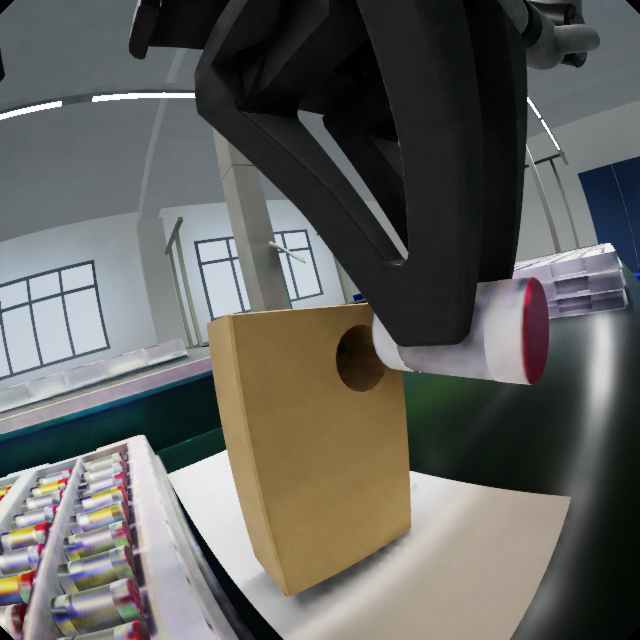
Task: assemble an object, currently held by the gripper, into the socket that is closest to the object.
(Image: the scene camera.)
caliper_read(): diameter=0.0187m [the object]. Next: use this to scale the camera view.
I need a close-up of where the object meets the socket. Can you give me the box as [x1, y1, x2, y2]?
[310, 170, 630, 490]
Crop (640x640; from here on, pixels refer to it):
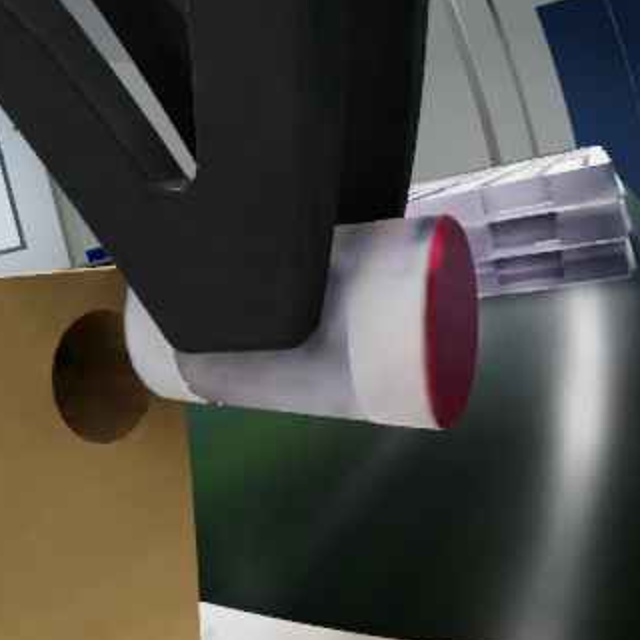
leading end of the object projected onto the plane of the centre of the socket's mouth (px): (86,328)
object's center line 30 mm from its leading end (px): (420,321)
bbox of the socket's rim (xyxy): [51, 309, 154, 444]
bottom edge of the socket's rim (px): (108,443)
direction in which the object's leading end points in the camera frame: [-0.57, 0.01, 0.82]
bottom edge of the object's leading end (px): (174,398)
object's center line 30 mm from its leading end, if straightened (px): (415,294)
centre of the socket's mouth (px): (106,376)
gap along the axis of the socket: 17 mm
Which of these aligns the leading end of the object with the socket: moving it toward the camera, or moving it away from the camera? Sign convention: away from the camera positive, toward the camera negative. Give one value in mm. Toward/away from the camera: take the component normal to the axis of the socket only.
3
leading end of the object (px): (176,319)
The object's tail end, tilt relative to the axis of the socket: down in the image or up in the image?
down
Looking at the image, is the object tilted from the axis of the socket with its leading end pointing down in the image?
no
